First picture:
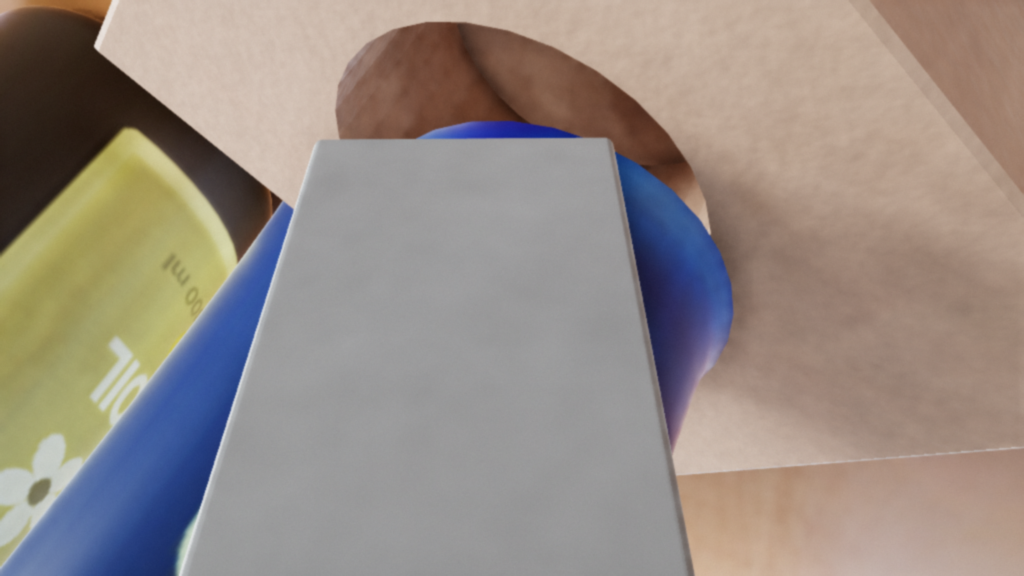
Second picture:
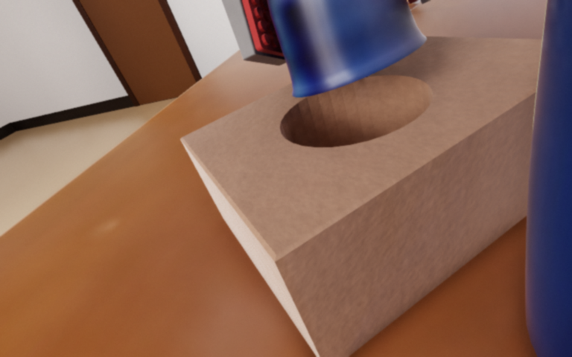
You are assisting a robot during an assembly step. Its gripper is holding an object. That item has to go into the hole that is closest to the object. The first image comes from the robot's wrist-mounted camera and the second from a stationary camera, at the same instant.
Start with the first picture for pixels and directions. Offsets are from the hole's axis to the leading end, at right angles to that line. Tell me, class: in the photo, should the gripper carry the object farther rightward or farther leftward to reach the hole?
It should carry it farther leftward.
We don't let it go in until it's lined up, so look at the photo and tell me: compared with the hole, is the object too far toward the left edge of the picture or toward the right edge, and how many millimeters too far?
Toward the right edge, 7 mm
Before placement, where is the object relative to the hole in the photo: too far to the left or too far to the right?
It's too far to the right.
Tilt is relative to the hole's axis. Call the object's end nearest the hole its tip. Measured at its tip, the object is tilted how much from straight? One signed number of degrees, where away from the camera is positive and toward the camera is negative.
+11.0°
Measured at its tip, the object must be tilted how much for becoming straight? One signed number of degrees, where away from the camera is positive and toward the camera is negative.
-11.0°
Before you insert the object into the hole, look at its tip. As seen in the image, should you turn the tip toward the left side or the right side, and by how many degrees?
The right side, 2.0 degrees
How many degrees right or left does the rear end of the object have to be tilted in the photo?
2.0° left.
